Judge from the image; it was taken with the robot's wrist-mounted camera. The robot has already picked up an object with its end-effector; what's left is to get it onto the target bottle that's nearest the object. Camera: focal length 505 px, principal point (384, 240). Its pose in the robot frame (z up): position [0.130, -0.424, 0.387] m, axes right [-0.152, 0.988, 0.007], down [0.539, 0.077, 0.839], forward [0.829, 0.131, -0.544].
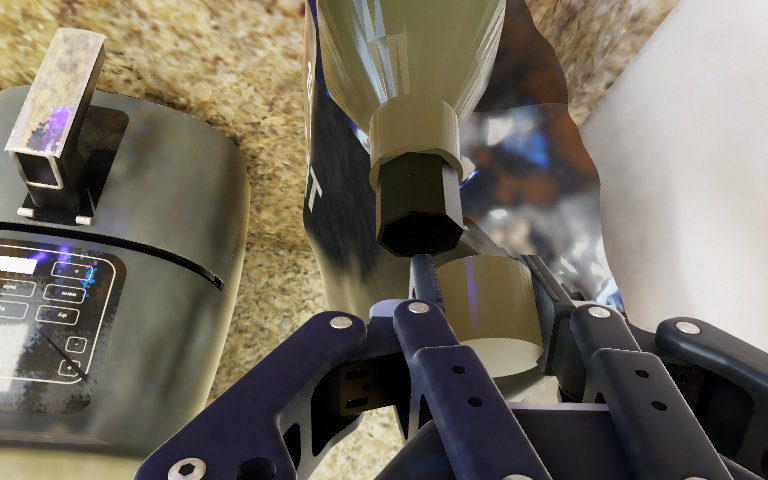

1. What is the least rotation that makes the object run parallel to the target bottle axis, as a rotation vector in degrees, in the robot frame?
[-1, 0, 0]
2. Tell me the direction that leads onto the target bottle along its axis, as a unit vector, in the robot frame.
[0.00, 0.00, -1.00]
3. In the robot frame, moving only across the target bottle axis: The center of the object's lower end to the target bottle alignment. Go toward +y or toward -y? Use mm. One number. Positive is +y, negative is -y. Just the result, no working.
-20.3
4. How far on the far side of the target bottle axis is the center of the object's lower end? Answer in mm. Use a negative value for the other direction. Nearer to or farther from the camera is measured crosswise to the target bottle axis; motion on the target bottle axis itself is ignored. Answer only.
+15.1
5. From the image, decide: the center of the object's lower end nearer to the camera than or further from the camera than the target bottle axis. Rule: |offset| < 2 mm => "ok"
Further
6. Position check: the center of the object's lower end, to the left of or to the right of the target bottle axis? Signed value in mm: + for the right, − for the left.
+16.5
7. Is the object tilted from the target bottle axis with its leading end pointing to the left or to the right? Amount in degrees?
Right, 1°
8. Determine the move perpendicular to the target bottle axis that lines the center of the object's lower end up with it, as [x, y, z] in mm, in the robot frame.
[-9.4, -20.3, 0.0]
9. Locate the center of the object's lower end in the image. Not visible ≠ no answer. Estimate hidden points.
(478, 280)
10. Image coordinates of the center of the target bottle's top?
(419, 236)
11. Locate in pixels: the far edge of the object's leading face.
(478, 303)
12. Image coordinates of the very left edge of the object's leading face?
(426, 284)
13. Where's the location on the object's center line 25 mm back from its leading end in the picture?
(486, 358)
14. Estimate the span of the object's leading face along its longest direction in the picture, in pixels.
104 px
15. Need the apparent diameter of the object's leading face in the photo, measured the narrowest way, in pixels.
49 px
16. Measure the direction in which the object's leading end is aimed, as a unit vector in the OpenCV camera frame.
[0.01, -0.83, 0.55]
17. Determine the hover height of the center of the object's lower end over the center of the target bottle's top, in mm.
8.5 mm
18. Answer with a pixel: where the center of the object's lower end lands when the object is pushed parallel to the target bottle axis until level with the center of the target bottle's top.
(475, 257)
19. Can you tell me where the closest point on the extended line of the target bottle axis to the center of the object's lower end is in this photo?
(420, 260)
